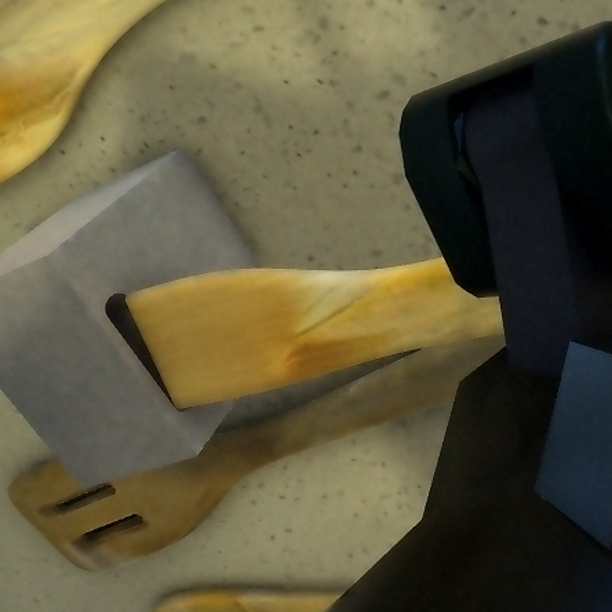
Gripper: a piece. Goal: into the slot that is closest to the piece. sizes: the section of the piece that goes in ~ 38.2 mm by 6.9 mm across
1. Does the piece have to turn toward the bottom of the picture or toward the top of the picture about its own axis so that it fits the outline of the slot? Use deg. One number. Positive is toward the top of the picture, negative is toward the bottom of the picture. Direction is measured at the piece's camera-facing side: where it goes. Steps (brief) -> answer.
Across its leading end, its midline runs from (127, 294) to (180, 408)
Matched to the slot, that would run from (116, 301) to (189, 400)
So it's rolled about 13° toward the top of the picture
Answer: -13

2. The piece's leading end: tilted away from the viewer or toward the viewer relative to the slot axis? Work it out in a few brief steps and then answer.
Leading end at (153, 352)
50 mm back along its center line: (271, 321)
If it were straight, that would be at (284, 306)
The difference has a component of 15.7 px toward the viewer
At about 2.21 px/mm, that's 15.7 / 2.21 = 7.1 mm
Its rear end leans asin(7.1 / 50) = 8° that way, so its leading end points away from the viewer
Answer: away

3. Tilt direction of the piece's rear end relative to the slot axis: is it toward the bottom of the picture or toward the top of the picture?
down

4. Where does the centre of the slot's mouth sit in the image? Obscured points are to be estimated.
(152, 353)

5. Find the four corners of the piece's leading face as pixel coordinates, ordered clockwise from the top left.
(120, 297), (134, 291), (186, 403), (173, 412)

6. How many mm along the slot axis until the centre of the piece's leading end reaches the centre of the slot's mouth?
0.7 mm

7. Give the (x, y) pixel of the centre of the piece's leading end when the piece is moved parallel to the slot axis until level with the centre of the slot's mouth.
(152, 352)

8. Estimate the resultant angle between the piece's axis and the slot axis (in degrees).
9 degrees
